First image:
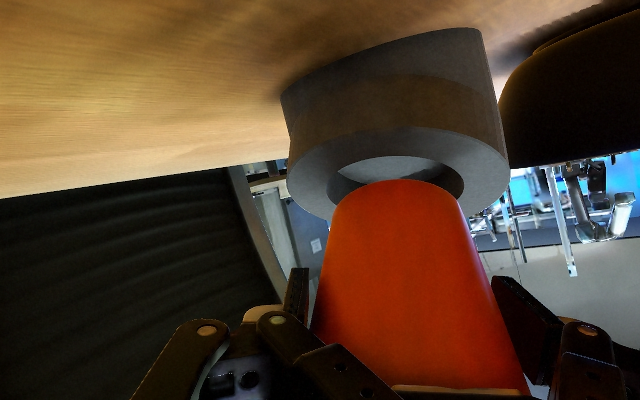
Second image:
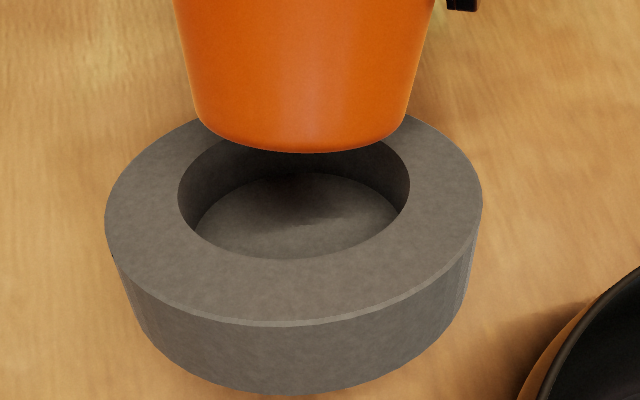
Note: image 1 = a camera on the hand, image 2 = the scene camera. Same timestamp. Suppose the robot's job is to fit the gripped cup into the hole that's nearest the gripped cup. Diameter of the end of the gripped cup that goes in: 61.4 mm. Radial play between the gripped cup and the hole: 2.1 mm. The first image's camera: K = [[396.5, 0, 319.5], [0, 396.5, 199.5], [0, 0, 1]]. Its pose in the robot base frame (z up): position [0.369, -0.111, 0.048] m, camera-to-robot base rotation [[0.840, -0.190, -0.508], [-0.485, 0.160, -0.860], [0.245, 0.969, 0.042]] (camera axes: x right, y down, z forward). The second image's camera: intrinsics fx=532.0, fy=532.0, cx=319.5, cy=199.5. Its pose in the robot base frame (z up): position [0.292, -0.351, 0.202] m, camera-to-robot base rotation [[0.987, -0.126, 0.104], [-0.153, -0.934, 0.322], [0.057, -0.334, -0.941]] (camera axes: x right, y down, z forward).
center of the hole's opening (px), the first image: x=392, y=192
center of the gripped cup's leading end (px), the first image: x=395, y=214
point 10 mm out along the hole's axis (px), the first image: x=393, y=210
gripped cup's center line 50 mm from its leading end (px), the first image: x=402, y=323
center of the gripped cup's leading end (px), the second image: x=300, y=118
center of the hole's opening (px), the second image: x=293, y=179
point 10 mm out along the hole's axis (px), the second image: x=291, y=149
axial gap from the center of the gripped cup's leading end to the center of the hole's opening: 0.0154 m
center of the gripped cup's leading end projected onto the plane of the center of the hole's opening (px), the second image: x=303, y=164
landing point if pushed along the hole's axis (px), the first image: x=394, y=184
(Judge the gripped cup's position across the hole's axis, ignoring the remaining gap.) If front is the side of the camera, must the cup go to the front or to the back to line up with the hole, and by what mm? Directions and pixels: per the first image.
To the back, 7.7 mm.
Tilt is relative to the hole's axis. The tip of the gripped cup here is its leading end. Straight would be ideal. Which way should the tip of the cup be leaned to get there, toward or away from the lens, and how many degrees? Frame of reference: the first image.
Toward the lens, 11°
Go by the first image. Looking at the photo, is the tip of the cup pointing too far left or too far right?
It's pointing too far left.
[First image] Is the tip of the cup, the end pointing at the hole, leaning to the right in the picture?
No
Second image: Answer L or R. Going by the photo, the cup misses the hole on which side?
R
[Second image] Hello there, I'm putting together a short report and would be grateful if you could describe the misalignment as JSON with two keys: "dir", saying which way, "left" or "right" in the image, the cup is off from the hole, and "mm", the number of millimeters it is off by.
{"dir": "right", "mm": 3.1}
